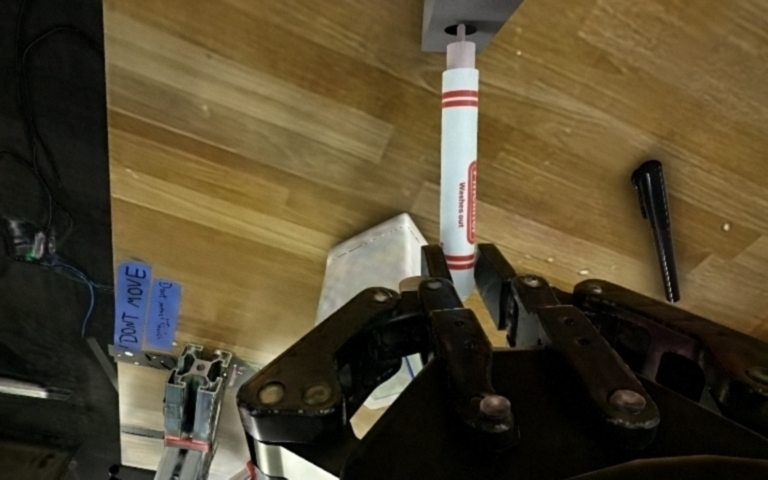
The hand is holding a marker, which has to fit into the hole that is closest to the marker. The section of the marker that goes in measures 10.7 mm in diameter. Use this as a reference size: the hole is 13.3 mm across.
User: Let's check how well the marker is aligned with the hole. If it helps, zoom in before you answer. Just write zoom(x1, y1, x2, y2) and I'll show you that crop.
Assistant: zoom(370, 0, 530, 160)
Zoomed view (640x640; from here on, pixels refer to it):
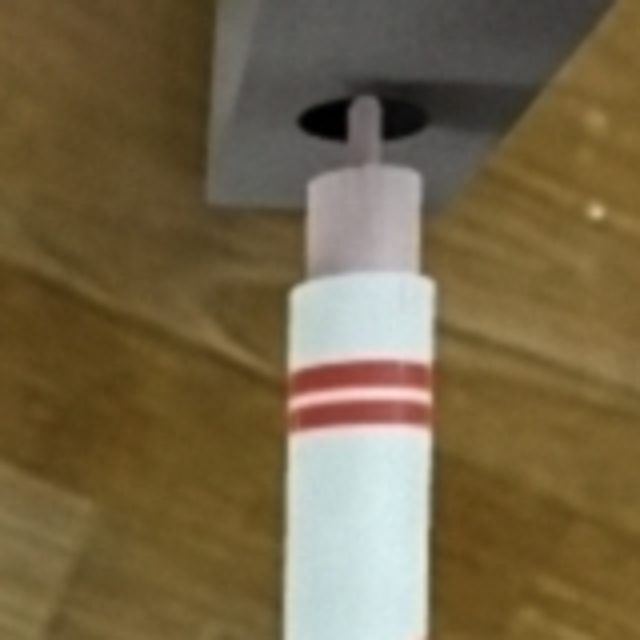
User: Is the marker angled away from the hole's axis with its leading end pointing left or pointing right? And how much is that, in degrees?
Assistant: left, 4°
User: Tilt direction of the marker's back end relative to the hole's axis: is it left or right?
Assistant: right
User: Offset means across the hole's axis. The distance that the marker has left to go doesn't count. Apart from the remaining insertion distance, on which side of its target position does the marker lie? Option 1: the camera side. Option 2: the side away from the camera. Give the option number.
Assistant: 1
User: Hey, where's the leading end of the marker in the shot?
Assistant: (365, 95)
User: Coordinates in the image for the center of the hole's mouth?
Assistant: (363, 121)
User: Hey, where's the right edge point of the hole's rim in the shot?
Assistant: (431, 120)
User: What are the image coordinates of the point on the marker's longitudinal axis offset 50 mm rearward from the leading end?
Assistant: (354, 624)
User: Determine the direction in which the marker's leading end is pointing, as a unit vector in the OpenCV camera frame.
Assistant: [-0.02, -0.98, -0.20]
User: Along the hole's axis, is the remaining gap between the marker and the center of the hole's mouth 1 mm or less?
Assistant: yes
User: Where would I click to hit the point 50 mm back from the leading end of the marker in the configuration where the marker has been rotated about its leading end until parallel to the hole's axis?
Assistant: (324, 624)
